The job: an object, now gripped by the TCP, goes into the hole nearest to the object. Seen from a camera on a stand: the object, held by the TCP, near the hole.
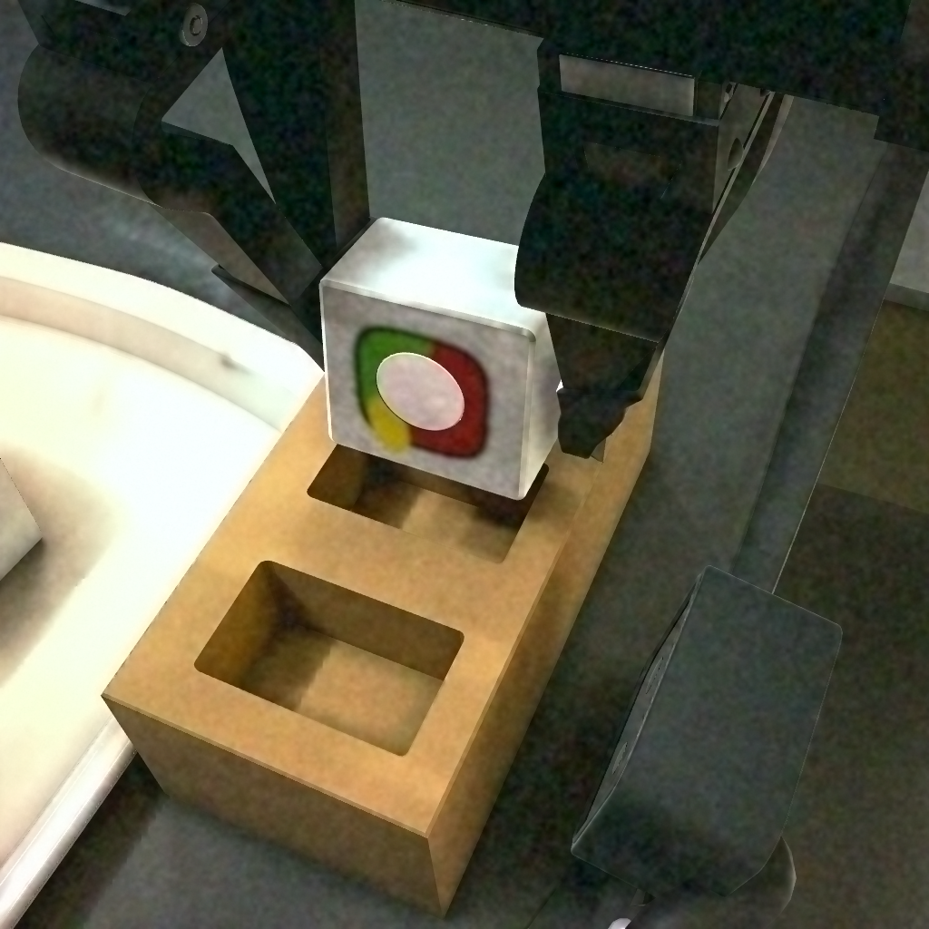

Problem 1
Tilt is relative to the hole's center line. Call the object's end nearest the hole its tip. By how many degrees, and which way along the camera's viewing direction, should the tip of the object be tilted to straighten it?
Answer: 8° away from the camera
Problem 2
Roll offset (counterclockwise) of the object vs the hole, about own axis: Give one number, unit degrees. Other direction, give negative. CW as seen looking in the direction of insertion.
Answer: 1
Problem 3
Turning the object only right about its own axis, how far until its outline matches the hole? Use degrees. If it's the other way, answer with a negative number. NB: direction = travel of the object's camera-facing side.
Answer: -1
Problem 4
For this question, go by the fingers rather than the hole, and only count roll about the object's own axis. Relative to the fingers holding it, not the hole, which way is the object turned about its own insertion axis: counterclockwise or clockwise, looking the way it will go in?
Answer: Counterclockwise
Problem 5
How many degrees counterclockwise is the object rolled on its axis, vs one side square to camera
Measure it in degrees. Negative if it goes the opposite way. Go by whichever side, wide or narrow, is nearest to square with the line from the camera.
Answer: -23
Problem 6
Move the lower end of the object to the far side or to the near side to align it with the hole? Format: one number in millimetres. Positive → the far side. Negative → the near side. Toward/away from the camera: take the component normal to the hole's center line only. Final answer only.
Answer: -0.8
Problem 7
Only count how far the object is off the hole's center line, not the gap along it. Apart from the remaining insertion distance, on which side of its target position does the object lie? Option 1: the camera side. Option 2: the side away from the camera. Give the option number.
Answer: 2
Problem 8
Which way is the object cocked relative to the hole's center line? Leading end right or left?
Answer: Left
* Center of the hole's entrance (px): (428, 480)
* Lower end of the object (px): (447, 436)
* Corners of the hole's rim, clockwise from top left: (362, 404), (551, 465), (501, 565), (303, 495)
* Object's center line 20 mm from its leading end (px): (448, 348)
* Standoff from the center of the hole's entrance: 11.4 mm
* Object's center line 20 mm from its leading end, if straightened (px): (440, 360)
